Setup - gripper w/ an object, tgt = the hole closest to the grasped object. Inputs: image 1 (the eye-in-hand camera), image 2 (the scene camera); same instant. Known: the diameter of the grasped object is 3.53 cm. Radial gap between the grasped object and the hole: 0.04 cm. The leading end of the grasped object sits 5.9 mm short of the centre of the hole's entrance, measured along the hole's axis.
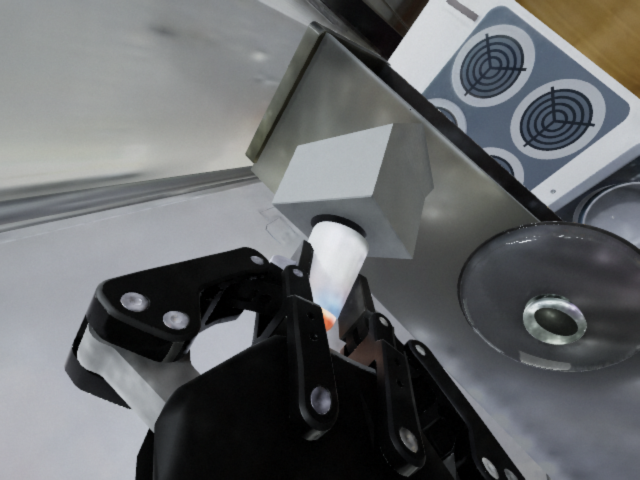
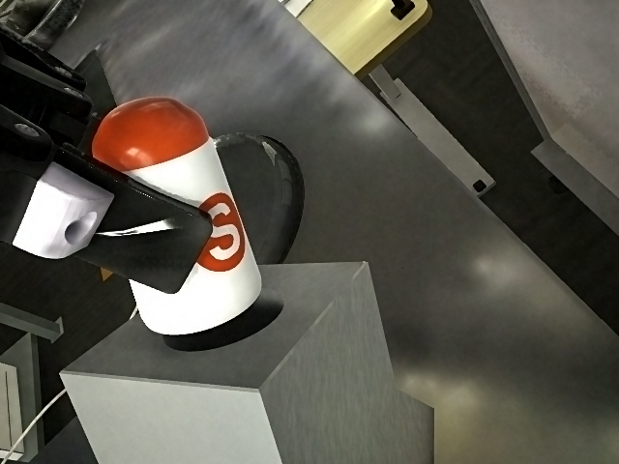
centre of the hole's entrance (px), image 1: [338, 230]
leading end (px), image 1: [341, 238]
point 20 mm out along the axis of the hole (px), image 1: [328, 259]
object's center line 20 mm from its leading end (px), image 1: [328, 267]
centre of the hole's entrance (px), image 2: [223, 316]
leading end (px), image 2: [203, 300]
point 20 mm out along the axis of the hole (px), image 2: [203, 253]
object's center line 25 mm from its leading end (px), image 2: [177, 222]
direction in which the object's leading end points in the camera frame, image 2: [0.21, 0.89, 0.40]
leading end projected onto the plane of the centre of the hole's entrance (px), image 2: [209, 317]
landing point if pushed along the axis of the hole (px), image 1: [344, 229]

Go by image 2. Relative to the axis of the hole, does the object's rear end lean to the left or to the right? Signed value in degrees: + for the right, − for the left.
0

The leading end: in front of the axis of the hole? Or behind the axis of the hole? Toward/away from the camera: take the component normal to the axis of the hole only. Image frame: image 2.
behind

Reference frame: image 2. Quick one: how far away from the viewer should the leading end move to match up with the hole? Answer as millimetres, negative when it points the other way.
-2.6

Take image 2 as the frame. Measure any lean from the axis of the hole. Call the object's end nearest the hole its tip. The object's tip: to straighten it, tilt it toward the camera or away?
Toward, by 5°.

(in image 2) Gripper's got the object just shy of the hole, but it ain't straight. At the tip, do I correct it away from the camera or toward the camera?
Toward
